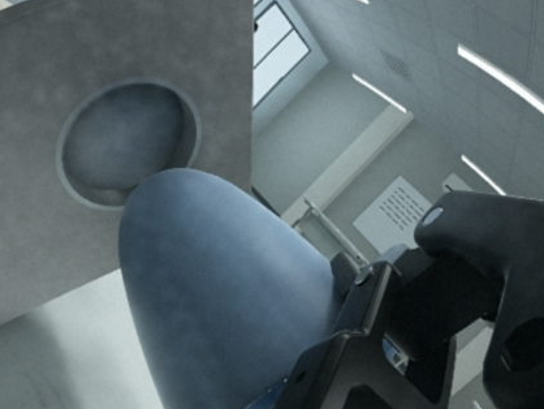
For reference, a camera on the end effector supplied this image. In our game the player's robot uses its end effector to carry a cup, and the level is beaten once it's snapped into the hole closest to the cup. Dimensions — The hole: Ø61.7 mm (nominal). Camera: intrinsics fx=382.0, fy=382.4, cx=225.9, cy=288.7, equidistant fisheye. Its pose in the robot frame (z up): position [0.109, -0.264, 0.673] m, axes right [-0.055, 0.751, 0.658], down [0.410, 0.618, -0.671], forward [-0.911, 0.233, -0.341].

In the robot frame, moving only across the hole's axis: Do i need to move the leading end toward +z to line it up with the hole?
Yes
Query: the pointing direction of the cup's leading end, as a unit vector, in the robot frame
[-0.78, -0.63, -0.04]
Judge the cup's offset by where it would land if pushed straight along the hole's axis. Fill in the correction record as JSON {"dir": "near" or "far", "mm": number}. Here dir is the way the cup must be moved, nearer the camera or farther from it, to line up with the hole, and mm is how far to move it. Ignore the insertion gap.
{"dir": "near", "mm": 32.1}
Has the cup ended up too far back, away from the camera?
Yes
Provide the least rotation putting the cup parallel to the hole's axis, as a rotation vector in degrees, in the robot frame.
[-2, 2, 4]
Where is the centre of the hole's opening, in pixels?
x=132, y=149
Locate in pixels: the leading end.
x=169, y=211
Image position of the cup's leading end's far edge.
x=188, y=241
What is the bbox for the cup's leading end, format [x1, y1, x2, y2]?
[120, 166, 215, 251]
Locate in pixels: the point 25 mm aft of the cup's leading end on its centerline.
x=190, y=244
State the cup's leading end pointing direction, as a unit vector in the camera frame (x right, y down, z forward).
[-0.46, -0.68, 0.57]
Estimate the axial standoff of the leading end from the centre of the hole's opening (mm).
13.6 mm
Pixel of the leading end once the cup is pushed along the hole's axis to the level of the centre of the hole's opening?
x=158, y=195
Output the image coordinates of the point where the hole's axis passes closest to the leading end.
x=142, y=164
